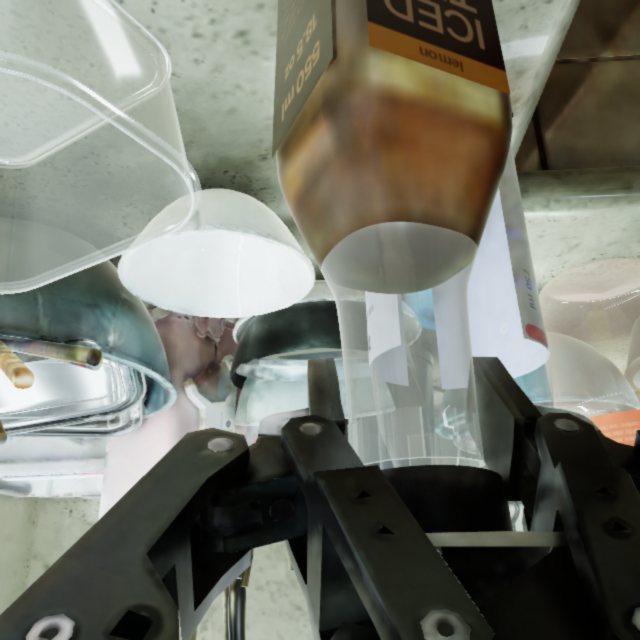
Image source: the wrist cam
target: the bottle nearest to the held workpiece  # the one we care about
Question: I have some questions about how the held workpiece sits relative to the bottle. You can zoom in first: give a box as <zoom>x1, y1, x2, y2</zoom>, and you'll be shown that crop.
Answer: <zoom>200, 320, 520, 640</zoom>
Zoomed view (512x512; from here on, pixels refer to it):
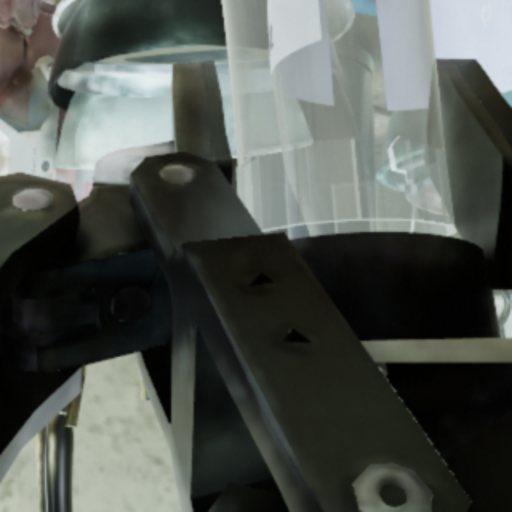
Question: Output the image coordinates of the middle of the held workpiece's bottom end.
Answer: [347, 266]
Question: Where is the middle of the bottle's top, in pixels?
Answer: [347, 236]
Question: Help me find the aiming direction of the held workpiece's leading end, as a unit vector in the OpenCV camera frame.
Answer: [-0.03, -0.88, 0.47]
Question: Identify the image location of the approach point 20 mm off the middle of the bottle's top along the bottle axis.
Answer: [358, 366]
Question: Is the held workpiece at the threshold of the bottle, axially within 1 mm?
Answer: no
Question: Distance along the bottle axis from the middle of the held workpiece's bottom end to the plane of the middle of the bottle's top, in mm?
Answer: 5.9 mm
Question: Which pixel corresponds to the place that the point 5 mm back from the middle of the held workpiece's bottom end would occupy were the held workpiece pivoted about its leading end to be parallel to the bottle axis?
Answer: [350, 300]
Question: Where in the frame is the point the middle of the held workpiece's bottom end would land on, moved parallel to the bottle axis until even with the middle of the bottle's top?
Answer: [344, 226]
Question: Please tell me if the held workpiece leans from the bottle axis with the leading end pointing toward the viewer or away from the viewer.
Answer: away
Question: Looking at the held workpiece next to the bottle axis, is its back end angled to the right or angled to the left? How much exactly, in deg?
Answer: 1° right
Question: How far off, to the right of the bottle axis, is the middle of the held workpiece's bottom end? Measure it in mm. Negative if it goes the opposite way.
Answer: -0.3
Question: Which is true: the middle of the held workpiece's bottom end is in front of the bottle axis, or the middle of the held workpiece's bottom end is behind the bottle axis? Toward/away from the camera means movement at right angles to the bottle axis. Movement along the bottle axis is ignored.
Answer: in front
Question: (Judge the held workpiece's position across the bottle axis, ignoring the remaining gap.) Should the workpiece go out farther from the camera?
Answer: Yes
